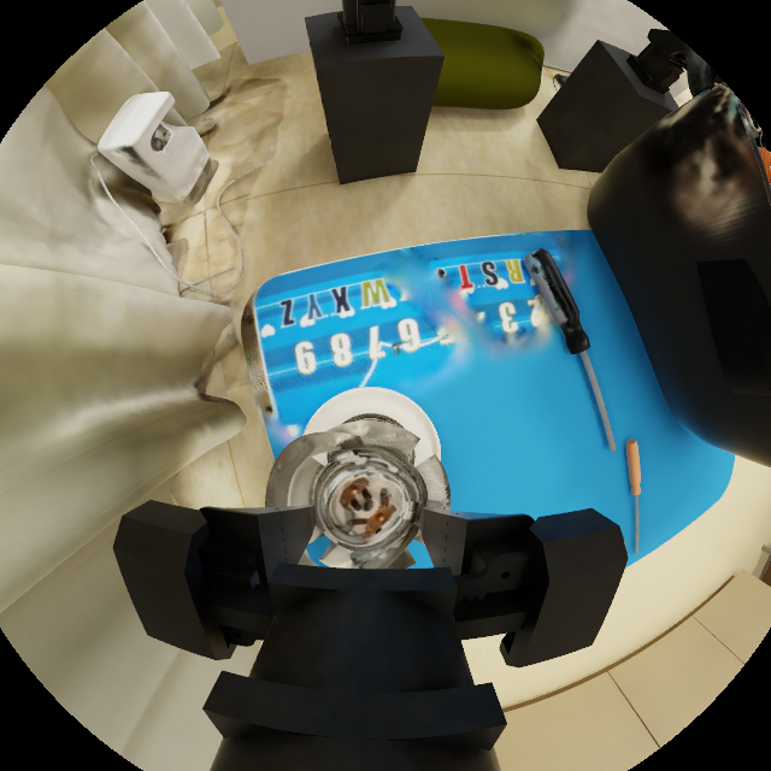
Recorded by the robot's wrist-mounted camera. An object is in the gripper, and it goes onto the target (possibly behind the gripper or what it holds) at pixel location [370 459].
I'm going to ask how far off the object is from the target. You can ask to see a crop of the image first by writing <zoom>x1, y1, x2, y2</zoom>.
<zoom>160, 350, 440, 630</zoom>
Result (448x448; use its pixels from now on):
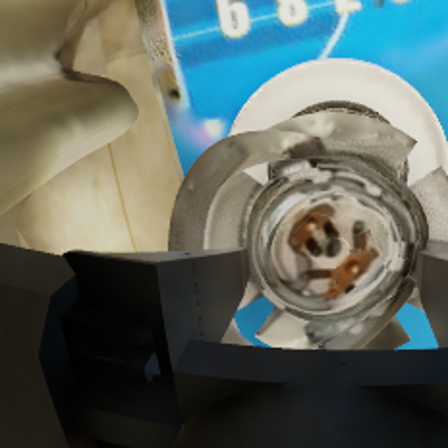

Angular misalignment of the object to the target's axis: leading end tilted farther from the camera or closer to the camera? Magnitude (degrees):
farther, 13°

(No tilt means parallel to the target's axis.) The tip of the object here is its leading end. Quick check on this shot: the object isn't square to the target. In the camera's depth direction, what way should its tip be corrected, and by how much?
Toward the camera, 13°

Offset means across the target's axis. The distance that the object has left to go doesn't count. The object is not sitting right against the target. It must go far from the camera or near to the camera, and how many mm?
Near to the camera, by 9.8 mm.

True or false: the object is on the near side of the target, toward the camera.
False
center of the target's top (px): (336, 174)
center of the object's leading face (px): (333, 244)
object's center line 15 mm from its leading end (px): (332, 254)
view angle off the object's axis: 15°
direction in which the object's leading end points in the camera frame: [-0.03, 0.12, 0.99]
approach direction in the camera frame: [-0.03, -0.11, 0.99]
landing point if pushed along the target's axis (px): (335, 194)
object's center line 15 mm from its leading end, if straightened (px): (332, 263)
